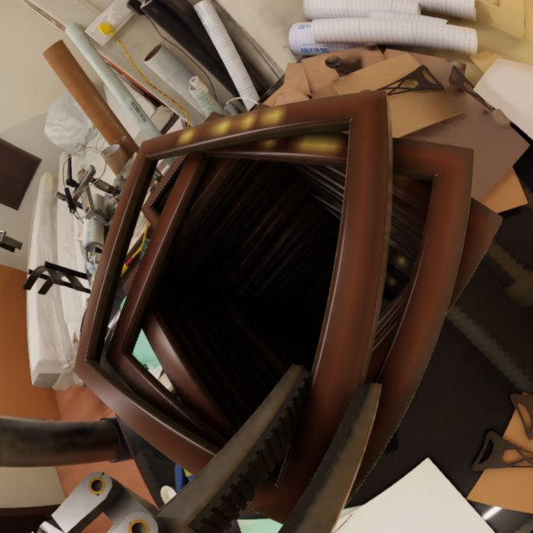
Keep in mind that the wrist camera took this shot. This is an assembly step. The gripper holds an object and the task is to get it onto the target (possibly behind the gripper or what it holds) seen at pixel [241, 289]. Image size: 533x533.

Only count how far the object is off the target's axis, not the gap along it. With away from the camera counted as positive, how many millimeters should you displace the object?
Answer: -22.8 mm
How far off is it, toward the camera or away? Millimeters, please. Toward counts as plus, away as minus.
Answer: -22.8 mm
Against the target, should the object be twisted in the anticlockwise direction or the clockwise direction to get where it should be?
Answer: clockwise
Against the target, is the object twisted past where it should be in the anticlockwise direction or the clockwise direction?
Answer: anticlockwise
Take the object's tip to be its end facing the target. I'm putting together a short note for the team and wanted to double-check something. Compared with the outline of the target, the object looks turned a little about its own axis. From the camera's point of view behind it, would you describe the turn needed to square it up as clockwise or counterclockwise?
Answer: Clockwise
